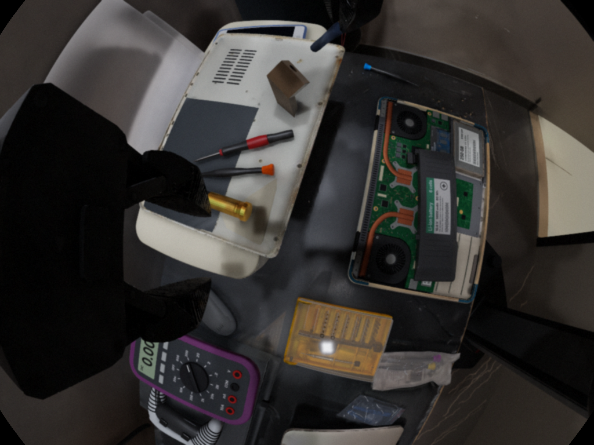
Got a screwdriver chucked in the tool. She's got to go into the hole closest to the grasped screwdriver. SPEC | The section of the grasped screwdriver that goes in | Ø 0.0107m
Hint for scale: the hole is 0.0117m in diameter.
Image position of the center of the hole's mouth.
[293, 68]
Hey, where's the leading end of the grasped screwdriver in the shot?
[311, 50]
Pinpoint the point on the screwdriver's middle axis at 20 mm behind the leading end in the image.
[325, 39]
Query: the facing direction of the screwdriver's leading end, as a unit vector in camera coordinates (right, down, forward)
[-0.70, 0.42, 0.58]
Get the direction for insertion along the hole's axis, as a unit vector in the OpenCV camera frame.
[-0.70, 0.41, 0.59]
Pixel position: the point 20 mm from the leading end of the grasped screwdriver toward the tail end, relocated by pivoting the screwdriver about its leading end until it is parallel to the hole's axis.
[325, 39]
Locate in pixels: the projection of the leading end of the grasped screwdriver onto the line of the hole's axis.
[313, 50]
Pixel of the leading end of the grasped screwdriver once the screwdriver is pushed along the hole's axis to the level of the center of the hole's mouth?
[291, 68]
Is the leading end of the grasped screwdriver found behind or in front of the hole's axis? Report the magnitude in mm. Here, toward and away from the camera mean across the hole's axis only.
Hard to tell from this view: probably between 13.0 mm in front and 8.0 mm behind. I'd look again from closer, or from another side.
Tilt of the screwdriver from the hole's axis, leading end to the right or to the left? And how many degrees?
0°
